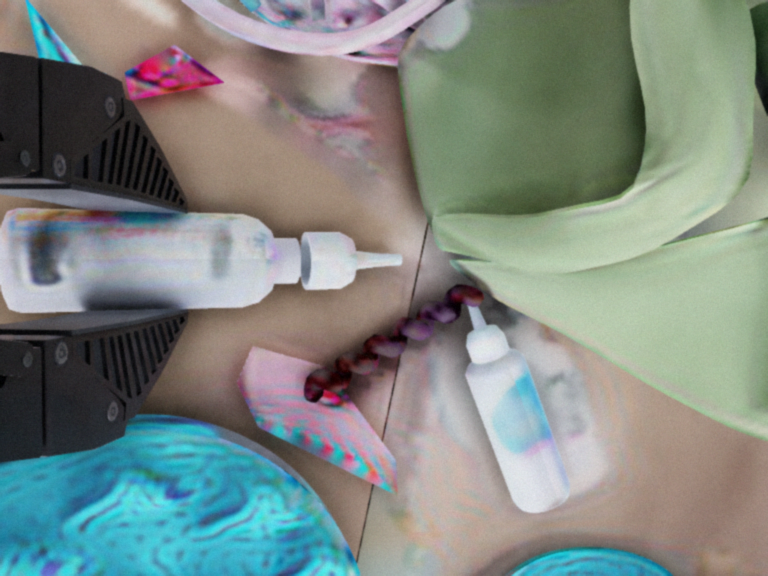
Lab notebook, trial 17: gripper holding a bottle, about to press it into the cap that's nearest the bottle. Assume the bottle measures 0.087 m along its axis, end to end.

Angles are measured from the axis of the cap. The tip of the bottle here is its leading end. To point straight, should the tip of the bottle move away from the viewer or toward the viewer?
toward
